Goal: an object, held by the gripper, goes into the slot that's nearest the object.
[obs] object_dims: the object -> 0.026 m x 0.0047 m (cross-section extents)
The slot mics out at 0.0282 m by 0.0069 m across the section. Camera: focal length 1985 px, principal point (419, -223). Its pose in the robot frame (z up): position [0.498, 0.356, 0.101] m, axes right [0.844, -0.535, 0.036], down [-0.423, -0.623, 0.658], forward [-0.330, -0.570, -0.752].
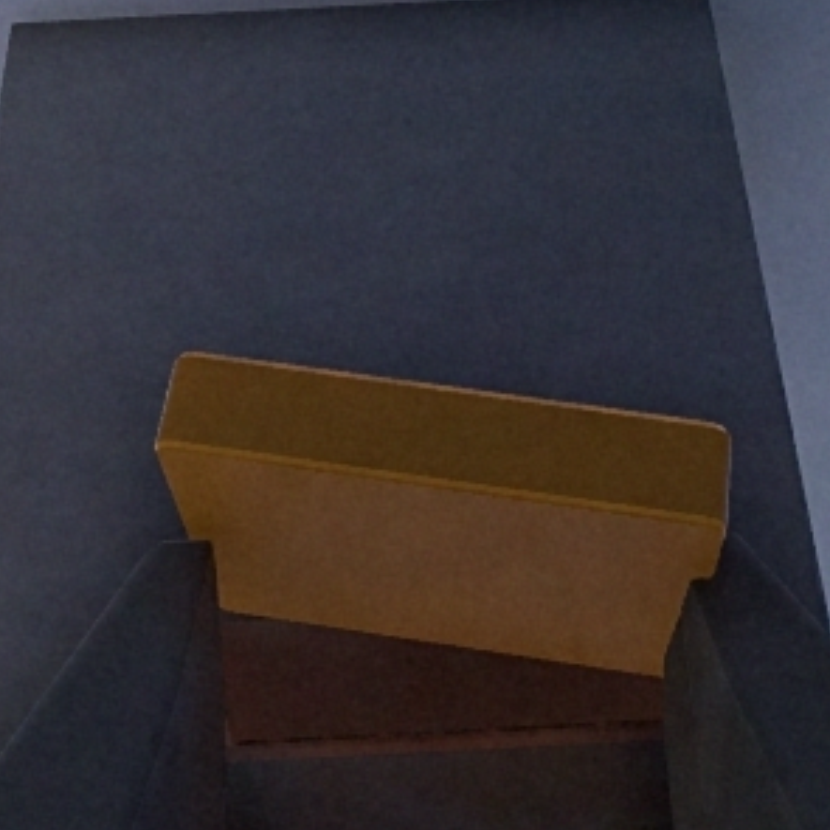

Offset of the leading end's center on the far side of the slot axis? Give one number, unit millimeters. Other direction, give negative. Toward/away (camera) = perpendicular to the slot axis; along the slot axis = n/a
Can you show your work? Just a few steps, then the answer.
Leading end at (452, 601), slot at (456, 670)
Gap along the axis ≈ 3.2 mm
Pushed straight in, it lands at (453, 628)
Its miss has a component of 42.0 px to the far side
Scale that way ≈ 17.65 px/mm
Offset = 42.0 / 17.65 = 2.4 mm
Answer: 2.4
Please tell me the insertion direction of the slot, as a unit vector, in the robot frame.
[-0.50, -0.86, 0.00]
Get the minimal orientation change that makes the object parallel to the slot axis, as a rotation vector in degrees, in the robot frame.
[-9, 5, 0]
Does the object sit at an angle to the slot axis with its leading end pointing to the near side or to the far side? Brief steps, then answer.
If it were straight, the object would be seen about 26° from end-on
It's seen about 16° from end-on
Its back end leans 26 - 16 = 10° to the near side, so its leading end points to the far side
Answer: far side
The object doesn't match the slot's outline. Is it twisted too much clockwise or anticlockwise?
clockwise
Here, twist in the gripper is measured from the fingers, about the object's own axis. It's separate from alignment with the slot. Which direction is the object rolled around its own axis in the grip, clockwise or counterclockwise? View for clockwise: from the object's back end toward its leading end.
clockwise
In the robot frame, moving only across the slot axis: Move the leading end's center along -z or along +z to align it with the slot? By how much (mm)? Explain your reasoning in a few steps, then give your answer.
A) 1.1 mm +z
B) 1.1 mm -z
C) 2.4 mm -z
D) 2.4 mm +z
Move right ≈ 0.0 mm, along [0.86, -0.50, -0.01]
Move to the far side ≈ -2.4 mm, along [-0.01, 0.00, -1.00]
z: 0.0 × -0.01 + -2.4 × -1.0 = 2.4 mm
Answer: D
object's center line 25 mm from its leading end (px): (442, 441)
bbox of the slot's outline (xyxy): [200, 597, 719, 747]
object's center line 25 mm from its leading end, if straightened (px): (437, 348)
